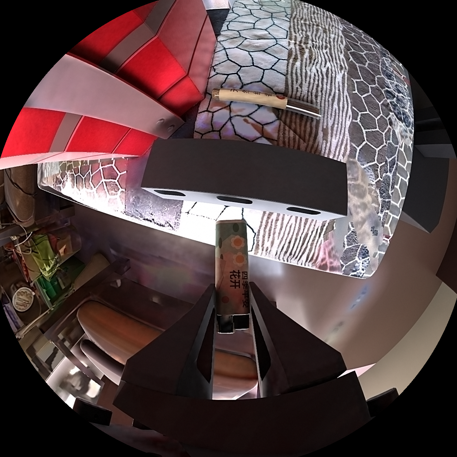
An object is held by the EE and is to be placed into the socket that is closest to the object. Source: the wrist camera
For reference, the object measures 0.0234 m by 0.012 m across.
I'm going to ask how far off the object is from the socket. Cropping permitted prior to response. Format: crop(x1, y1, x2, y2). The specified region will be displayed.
crop(120, 140, 320, 340)
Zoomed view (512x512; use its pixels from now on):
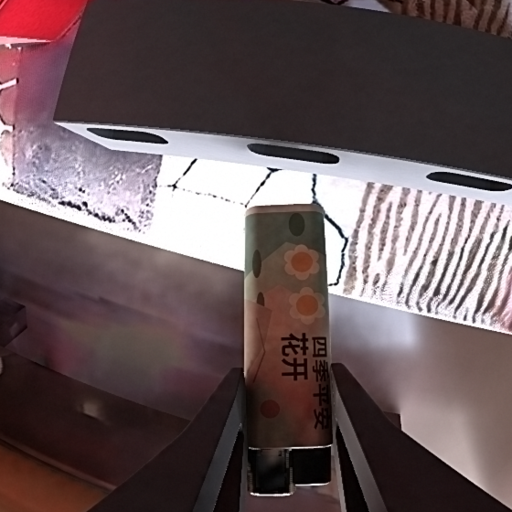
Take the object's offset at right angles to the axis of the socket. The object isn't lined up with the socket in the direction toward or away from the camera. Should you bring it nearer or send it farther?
Farther
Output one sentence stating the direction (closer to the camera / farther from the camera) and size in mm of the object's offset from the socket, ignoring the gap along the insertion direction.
The object is 3 mm closer to the camera.
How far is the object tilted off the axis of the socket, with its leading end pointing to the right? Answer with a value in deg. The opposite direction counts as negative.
-9
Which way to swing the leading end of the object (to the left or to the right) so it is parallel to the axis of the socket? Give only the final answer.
Right
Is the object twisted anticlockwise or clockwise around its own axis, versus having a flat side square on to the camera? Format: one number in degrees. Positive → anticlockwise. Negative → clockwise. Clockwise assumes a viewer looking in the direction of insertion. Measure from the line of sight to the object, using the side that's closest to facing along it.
2
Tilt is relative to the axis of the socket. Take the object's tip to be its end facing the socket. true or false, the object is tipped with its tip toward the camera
false
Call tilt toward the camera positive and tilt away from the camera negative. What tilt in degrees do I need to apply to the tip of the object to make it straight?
+20°
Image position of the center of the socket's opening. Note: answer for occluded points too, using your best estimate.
(293, 154)
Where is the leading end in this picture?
(284, 211)
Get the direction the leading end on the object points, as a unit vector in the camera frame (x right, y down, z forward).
[-0.02, -0.93, 0.36]
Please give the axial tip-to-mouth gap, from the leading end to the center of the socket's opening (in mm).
18 mm
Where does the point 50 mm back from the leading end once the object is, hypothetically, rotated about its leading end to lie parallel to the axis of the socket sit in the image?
(259, 371)
